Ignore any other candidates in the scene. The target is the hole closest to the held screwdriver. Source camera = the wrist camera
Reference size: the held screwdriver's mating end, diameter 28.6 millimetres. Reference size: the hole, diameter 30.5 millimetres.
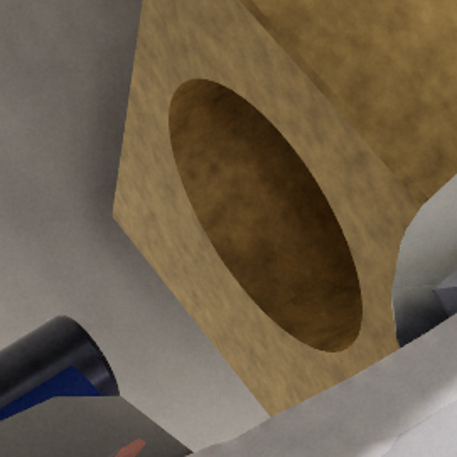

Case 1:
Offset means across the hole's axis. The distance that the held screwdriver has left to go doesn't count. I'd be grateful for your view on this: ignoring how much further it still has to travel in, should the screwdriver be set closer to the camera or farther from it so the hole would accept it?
farther
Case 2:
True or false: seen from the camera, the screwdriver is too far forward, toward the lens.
True
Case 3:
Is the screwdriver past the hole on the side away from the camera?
No
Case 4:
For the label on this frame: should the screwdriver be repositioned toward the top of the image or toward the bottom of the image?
Top
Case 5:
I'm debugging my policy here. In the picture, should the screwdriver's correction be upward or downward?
Upward
